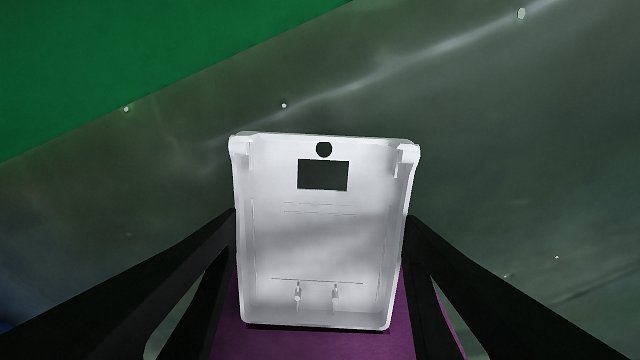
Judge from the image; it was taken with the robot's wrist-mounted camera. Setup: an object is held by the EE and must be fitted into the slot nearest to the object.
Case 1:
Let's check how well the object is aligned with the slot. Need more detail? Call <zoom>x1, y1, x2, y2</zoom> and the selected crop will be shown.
<zoom>140, 30, 470, 360</zoom>
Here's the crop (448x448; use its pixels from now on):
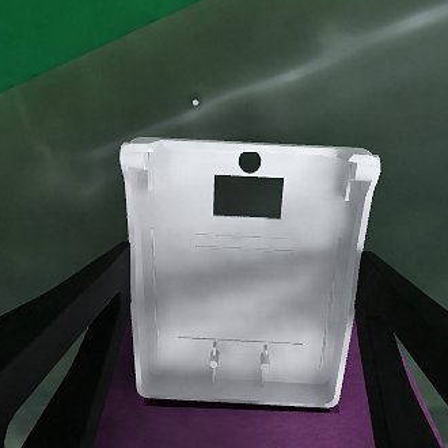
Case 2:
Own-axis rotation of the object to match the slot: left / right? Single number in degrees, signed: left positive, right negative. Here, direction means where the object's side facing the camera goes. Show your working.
Across its leading end, its midline runs from (143,387) to (332,397)
Matched to the slot, that would run from (142,388) to (332,395)
So it's rolled about 1° left
So: -1
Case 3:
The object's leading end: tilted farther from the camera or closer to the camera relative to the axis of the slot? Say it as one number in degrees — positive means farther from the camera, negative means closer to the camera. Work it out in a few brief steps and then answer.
If it were straight, the object would be seen about 39° from end-on
It's seen about 43° from end-on
Its back end leans 43 - 39 = 4° farther from the camera, so its leading end points closer to the camera
So: -4
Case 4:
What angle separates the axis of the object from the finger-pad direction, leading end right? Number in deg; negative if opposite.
1
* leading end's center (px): (237,392)
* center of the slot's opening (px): (238,396)
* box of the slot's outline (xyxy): [135, 379, 340, 413]
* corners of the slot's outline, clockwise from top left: (143,379), (333,387), (340,413), (135,405)
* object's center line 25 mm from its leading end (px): (240,334)
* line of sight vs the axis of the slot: 38°
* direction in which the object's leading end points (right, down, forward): [-0.04, 0.93, 0.37]
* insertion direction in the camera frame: [-0.05, 0.90, 0.43]
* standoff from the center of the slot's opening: 0.9 mm
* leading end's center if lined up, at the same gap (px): (238,394)
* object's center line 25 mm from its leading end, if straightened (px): (240,338)
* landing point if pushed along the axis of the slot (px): (237,394)
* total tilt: 4°
